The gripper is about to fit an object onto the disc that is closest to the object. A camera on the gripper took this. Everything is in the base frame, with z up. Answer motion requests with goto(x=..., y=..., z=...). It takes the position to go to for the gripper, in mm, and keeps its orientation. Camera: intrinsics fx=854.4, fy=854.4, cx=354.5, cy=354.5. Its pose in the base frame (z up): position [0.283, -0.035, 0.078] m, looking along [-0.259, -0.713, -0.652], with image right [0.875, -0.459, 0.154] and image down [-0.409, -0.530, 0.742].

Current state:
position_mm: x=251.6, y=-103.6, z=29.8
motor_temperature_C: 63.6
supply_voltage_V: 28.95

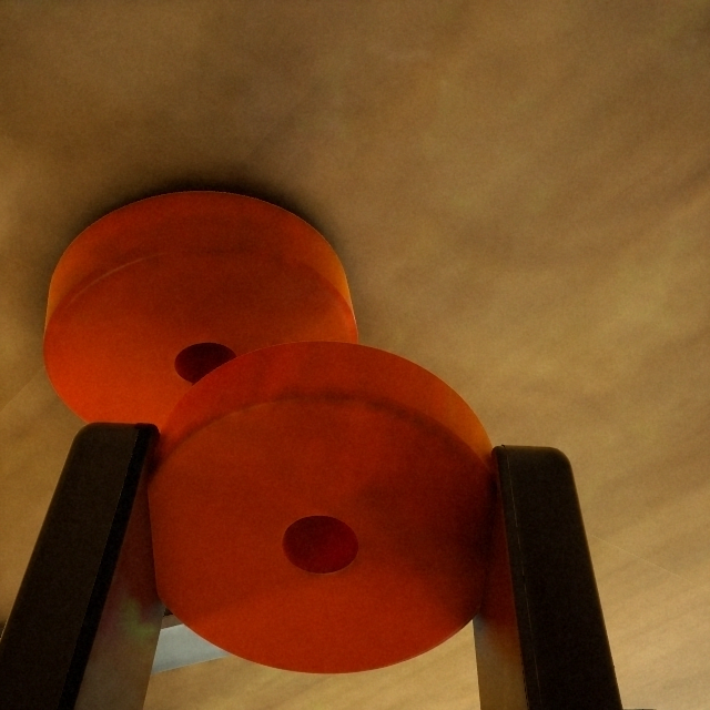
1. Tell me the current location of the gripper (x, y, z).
x=251.6, y=-103.6, z=29.8
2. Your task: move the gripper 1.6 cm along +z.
goto(x=251.6, y=-103.6, z=45.8)
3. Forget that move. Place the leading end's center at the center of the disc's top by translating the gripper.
goto(x=241.9, y=-96.8, z=12.3)
